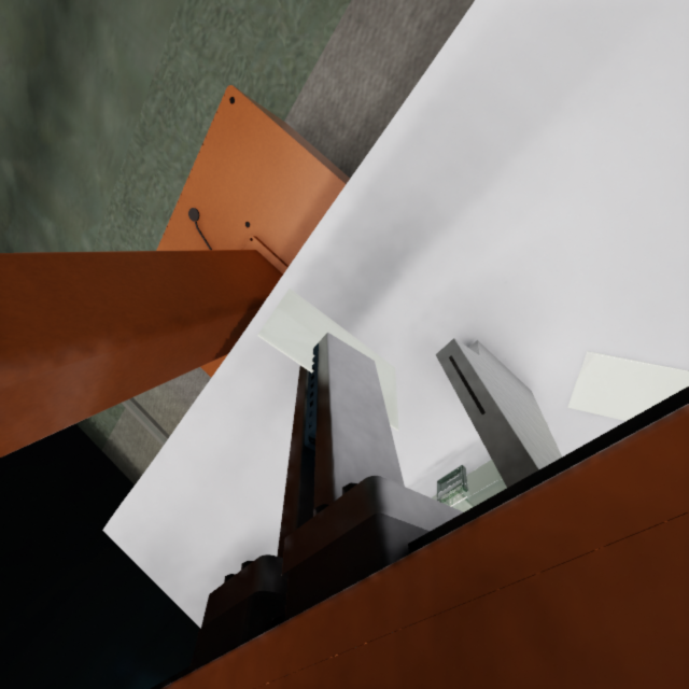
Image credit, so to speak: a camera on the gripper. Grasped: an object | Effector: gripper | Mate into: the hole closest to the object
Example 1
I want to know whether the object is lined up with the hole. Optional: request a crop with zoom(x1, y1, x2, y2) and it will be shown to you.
zoom(150, 280, 500, 630)
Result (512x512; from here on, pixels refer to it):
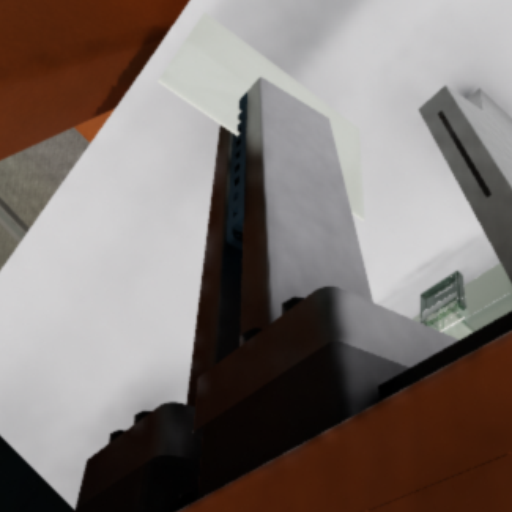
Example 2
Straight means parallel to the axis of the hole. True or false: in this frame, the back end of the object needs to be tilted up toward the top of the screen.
False
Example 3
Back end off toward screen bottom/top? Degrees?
Toward screen top, 7.5°
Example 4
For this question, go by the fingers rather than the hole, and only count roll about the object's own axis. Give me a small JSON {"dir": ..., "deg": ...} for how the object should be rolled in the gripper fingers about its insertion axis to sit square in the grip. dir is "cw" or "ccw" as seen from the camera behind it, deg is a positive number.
{"dir": "ccw", "deg": 2.3}
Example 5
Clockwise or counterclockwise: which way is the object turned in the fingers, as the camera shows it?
clockwise
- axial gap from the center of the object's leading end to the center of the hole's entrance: 40.2 mm
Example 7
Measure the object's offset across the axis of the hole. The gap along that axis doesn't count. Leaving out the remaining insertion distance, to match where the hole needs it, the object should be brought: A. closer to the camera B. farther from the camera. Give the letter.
B
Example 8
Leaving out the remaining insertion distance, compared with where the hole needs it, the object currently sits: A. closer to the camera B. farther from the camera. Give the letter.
A
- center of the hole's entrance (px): [462, 150]
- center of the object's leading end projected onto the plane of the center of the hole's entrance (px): [447, 213]
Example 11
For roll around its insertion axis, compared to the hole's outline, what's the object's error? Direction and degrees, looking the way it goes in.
Clockwise 3.1°
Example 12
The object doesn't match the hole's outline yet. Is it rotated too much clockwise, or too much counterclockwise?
It's rotated too much clockwise.
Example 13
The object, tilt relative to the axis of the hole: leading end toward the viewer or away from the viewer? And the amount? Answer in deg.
toward, 13.6°
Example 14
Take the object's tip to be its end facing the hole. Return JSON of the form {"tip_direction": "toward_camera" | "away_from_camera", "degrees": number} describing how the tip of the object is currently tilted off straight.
{"tip_direction": "toward_camera", "degrees": 13.6}
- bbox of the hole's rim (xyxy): [437, 110, 492, 198]
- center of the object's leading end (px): [362, 170]
